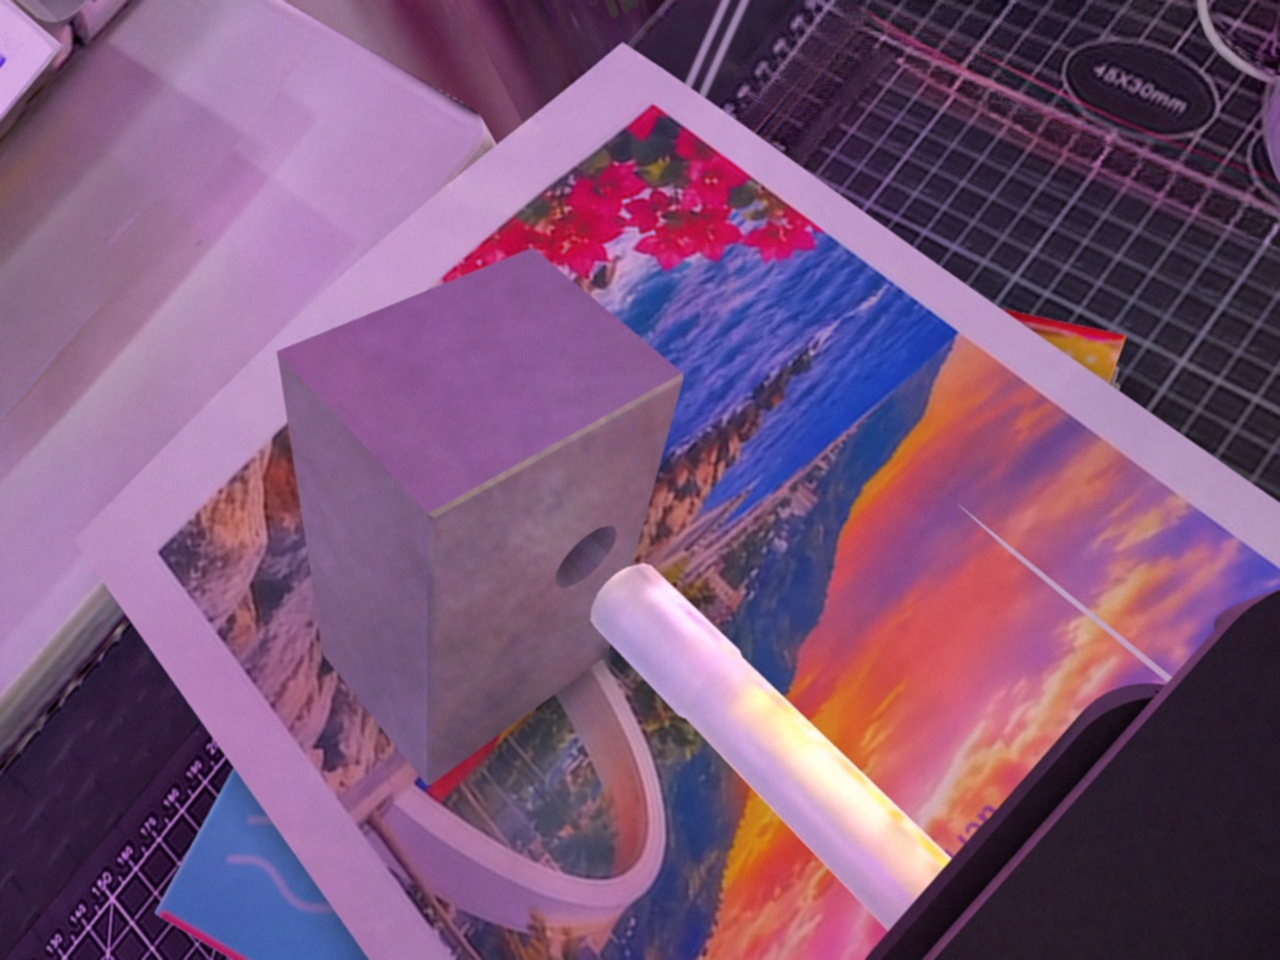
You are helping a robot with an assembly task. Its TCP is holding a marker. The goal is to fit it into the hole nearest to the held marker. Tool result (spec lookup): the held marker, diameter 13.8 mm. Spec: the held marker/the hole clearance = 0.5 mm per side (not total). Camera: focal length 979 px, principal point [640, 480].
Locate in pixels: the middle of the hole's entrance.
[586, 557]
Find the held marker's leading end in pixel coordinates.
[618, 591]
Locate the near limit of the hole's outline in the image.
[574, 545]
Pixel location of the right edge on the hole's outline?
[615, 527]
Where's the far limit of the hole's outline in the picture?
[596, 567]
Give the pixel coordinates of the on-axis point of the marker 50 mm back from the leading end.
[840, 813]
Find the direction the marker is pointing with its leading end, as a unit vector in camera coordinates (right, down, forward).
[-0.64, -0.57, 0.52]
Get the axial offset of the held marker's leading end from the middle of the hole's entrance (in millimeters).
12.2 mm
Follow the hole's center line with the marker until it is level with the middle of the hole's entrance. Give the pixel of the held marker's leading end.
[571, 544]
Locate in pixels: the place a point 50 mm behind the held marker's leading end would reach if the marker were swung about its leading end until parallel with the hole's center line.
[844, 817]
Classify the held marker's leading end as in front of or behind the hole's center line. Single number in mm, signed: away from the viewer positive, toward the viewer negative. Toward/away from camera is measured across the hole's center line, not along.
-9.0
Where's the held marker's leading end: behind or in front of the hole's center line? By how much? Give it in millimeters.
In front, 9.0 mm
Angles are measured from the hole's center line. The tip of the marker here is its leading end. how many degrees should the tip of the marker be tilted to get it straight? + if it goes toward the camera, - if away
+8°
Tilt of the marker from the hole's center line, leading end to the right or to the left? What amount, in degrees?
0°
